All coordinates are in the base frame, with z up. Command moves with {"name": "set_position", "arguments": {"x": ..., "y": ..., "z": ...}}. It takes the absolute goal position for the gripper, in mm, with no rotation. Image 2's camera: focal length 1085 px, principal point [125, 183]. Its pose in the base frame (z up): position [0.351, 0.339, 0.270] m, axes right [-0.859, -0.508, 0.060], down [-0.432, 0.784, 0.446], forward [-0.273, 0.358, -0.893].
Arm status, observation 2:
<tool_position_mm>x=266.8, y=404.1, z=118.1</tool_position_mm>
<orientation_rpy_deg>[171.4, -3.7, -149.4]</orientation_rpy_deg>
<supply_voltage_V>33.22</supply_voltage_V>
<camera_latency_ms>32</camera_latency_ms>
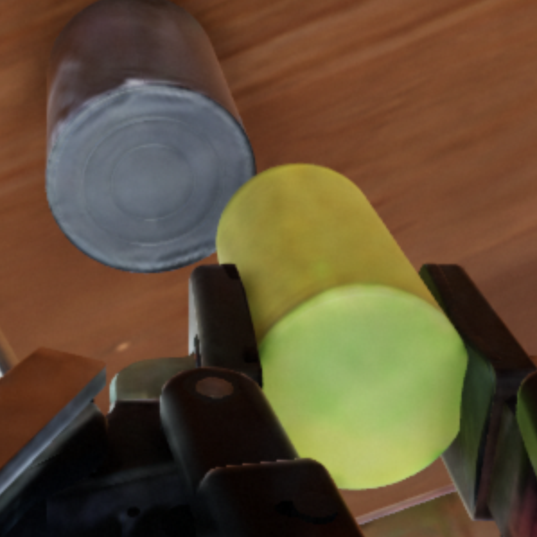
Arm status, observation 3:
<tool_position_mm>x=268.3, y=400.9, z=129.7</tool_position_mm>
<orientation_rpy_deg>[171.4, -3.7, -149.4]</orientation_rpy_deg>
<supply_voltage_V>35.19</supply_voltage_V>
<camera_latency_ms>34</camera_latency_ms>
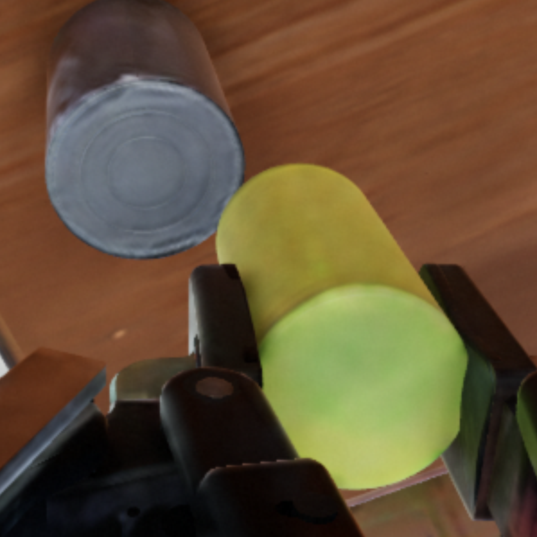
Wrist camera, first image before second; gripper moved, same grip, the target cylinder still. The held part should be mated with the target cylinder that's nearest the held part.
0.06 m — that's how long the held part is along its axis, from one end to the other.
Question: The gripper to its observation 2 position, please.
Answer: {"name": "set_position", "arguments": {"x": 266.8, "y": 404.1, "z": 118.1}}
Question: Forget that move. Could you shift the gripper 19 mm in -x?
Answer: {"name": "set_position", "arguments": {"x": 249.3, "y": 400.9, "z": 129.7}}
